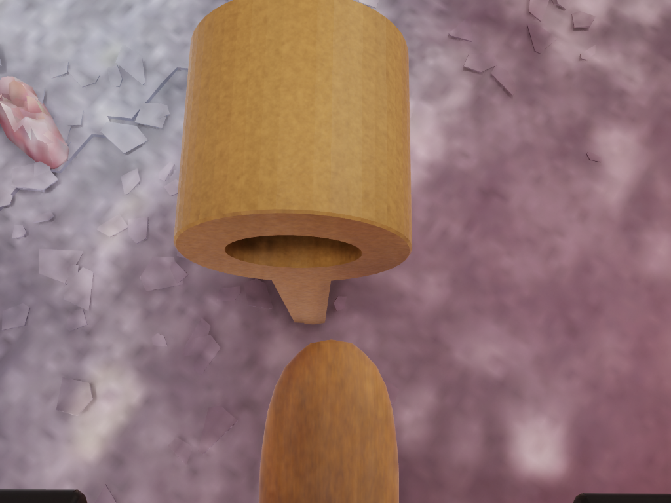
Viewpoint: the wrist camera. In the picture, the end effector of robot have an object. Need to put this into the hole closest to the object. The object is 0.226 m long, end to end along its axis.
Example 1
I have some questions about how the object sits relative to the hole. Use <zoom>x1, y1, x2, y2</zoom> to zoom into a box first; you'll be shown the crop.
<zoom>130, 113, 520, 503</zoom>
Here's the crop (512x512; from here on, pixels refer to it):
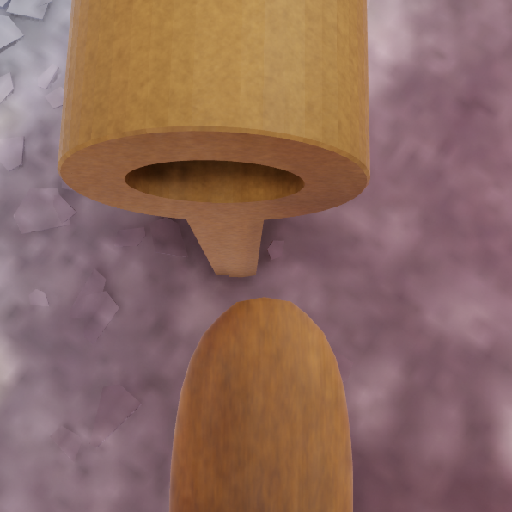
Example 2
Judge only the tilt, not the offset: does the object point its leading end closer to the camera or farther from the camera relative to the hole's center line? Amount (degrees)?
9° closer
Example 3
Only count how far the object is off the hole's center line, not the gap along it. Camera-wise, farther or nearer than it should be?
Nearer
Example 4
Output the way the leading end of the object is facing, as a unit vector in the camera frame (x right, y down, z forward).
[0.01, -0.99, 0.14]
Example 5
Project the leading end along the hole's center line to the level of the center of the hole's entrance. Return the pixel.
(266, 177)
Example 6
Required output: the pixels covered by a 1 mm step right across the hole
5.7
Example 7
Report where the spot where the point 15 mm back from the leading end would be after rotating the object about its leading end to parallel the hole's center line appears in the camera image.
(263, 390)
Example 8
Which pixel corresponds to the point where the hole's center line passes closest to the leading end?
(211, 300)
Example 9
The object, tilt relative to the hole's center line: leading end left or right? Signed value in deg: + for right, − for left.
-1
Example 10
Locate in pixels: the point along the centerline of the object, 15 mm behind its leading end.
(263, 390)
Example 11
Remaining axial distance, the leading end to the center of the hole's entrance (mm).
20 mm
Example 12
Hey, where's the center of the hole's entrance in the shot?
(214, 183)
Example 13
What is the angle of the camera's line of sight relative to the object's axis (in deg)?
89
